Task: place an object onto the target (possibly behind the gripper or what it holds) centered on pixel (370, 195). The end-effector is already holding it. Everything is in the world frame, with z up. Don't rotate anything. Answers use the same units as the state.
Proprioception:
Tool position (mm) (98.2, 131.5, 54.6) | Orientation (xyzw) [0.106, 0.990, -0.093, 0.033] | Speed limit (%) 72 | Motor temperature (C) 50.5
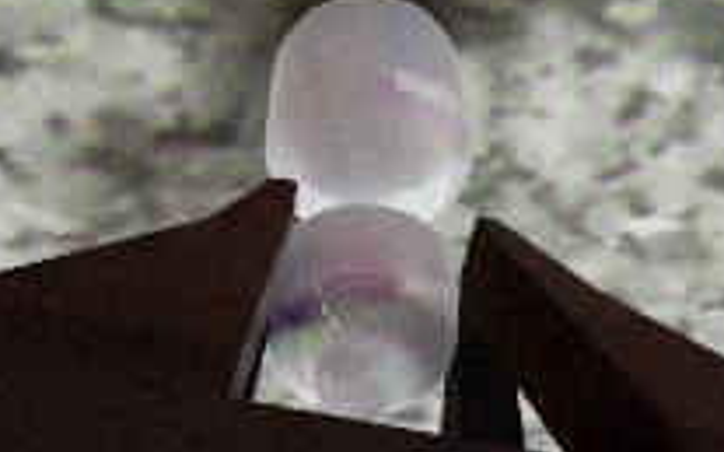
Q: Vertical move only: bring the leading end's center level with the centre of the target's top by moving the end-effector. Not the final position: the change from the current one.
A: (0.0, 0.0, -22.5)
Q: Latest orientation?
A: [0.106, 0.990, -0.093, 0.033]
